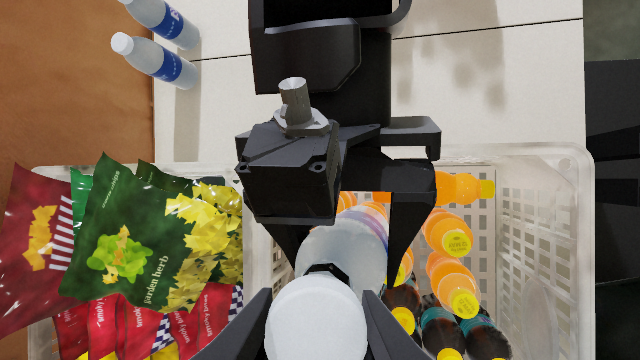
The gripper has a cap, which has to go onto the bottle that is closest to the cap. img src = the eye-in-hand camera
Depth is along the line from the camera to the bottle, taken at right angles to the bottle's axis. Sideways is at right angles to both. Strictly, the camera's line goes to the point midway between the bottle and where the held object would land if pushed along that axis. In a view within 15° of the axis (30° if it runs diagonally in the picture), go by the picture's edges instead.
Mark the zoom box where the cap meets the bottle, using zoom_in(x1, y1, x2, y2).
zoom_in(220, 140, 440, 360)
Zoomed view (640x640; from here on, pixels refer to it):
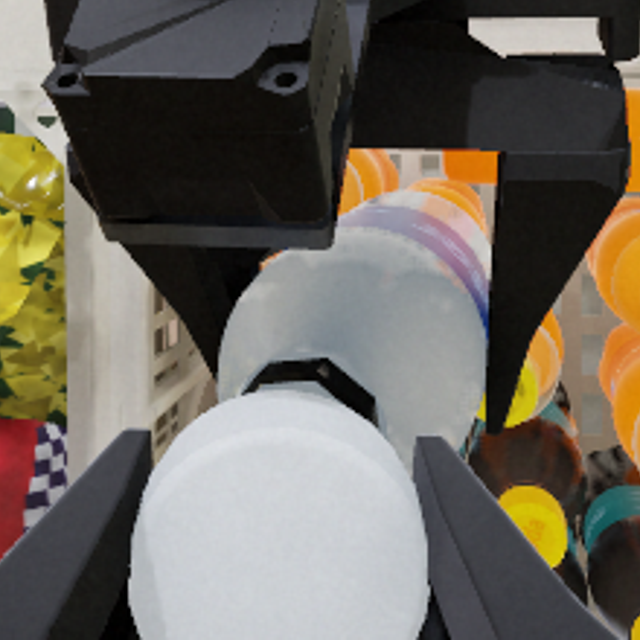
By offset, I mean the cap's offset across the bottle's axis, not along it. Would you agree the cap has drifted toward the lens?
Yes
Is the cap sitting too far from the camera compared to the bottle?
No
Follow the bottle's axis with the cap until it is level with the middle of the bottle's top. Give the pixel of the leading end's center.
(343, 410)
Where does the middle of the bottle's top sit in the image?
(297, 449)
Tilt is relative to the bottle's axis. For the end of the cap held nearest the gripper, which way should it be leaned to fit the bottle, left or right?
left
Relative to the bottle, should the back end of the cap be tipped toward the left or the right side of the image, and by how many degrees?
Toward the left side, 12 degrees
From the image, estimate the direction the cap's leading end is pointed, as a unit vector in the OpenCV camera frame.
[0.01, -0.04, 1.00]
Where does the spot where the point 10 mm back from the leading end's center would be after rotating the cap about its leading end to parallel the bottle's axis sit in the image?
(257, 567)
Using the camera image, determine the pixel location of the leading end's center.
(280, 524)
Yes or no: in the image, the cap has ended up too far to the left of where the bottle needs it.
No
